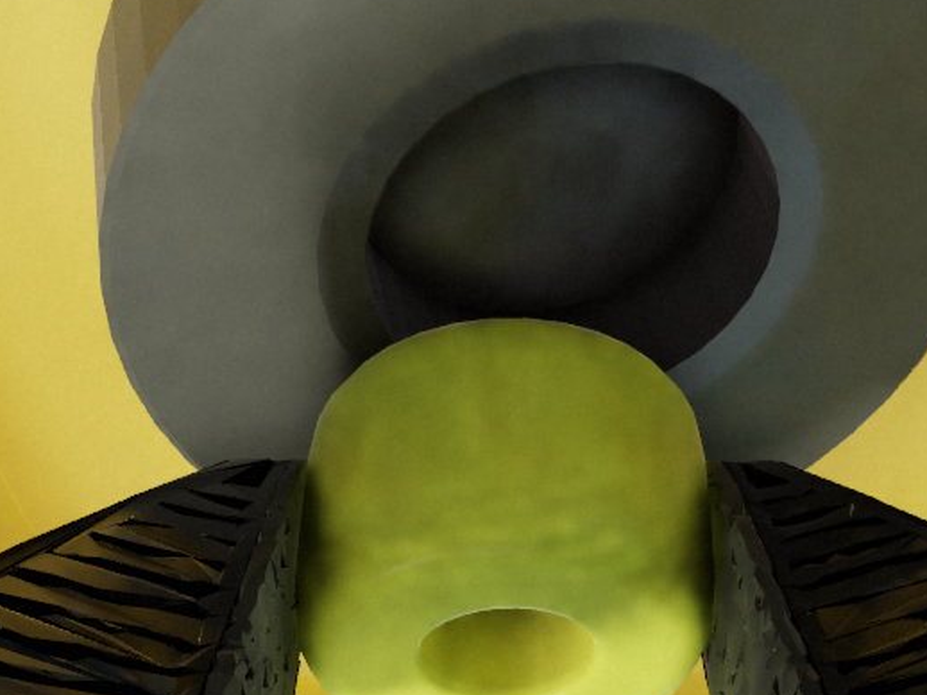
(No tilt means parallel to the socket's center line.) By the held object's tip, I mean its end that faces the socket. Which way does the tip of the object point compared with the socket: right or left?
Right
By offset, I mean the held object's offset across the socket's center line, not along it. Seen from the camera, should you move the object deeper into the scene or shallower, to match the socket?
Shallower
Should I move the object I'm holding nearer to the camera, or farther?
I should move it nearer.
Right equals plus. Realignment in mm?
8.7 mm
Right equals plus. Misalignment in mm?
-8.7 mm
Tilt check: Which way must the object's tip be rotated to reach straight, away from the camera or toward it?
The tip must be rotated 9° away from the camera.
